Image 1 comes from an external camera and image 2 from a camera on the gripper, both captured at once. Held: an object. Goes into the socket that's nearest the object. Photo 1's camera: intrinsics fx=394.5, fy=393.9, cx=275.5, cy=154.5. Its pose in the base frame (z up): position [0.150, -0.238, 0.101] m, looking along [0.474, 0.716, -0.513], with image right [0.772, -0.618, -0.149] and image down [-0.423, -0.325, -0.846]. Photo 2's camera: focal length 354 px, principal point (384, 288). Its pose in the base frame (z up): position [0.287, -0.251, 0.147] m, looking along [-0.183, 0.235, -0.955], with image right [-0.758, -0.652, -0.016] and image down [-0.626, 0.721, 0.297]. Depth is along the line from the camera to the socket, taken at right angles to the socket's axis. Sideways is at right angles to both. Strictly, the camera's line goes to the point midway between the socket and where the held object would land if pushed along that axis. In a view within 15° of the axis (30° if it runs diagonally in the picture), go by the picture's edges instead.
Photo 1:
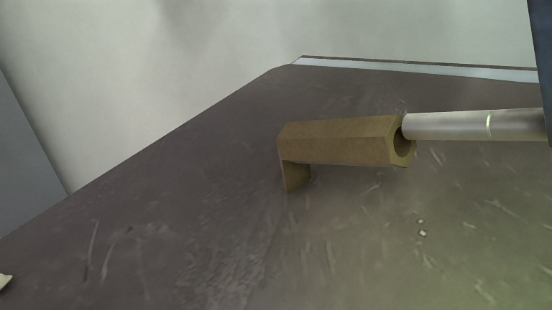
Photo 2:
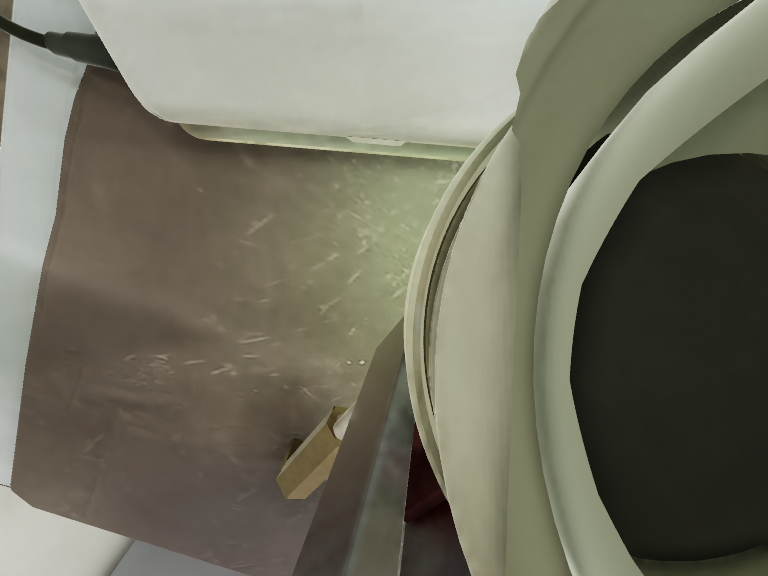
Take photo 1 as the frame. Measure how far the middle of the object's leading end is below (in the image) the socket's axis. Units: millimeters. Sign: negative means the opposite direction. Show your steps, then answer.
Leading end at (406, 126), socket at (402, 141)
Gap along the axis ≈ 1.6 mm
Pushed straight in, it lands at (402, 126)
Its miss has a component of 14.9 px up in the image
Scale that way ≈ 3.21 px/mm
Offset = 14.9 / 3.21 = 4.6 mm
So: -4.6
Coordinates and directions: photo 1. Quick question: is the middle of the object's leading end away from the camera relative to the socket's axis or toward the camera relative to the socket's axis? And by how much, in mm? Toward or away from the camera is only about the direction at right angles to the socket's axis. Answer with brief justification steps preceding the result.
Photo 1: leading end at (406, 126), socket at (402, 141)
Photo 2: leading end at (342, 431), socket at (347, 425)
Let g be the gap along the axis, d the offset away from photo 1's camera, and s the offset downward in photo 1
s ≈ -4.6 mm
In photo 1 it looks 1.2 mm out along the axis: 0.85 g + 0.53 d + 0.01 s = 1.2
In photo 2 it looks 0.0 mm across the axis (right is positive): -1.0 d + 0.03 s = 0.0
Solving: g = 1.6 mm, d = -0.1 mm
So: toward, 0.1 mm
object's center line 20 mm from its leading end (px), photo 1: (473, 125)
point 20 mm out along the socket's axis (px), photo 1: (467, 141)
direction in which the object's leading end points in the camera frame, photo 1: [-0.65, -0.04, 0.76]
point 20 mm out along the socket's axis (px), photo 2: (374, 398)
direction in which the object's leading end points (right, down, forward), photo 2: [-0.53, 0.69, 0.50]
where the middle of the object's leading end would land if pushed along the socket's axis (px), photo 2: (340, 433)
